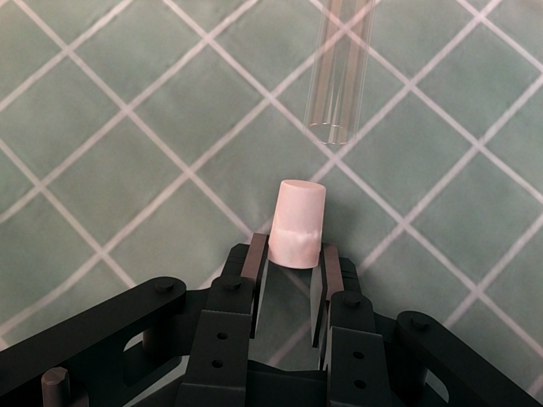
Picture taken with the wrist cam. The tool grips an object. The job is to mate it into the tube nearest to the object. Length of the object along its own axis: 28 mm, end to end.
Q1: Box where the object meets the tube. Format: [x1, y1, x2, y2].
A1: [220, 70, 470, 320]
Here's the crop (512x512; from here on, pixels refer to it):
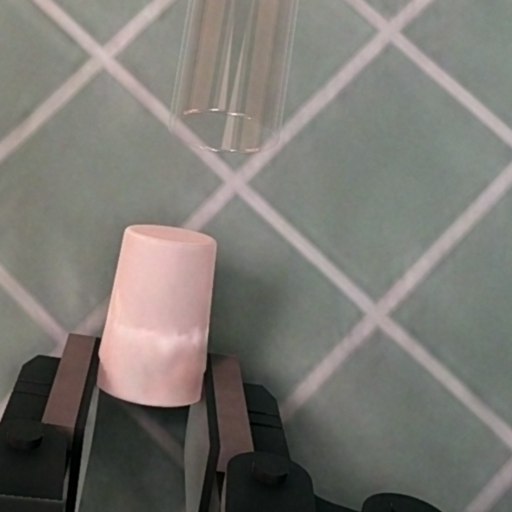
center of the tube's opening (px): (223, 134)
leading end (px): (171, 233)
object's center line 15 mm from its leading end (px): (158, 317)
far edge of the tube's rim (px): (219, 151)
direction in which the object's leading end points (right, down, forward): [0.13, -0.97, -0.21]
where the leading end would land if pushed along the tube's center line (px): (188, 124)
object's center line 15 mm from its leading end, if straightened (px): (157, 318)
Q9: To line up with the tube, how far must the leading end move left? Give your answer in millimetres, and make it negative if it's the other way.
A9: -6.3
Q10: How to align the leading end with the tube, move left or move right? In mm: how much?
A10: 6.3 mm right
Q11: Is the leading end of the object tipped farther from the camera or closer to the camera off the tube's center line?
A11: closer
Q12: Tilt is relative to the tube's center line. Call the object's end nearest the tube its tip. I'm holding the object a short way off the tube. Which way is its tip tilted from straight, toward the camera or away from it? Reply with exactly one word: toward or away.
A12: toward
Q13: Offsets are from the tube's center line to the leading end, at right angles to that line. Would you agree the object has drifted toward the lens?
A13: Yes
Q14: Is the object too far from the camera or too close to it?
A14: Too close to the camera, by 2.5 mm.
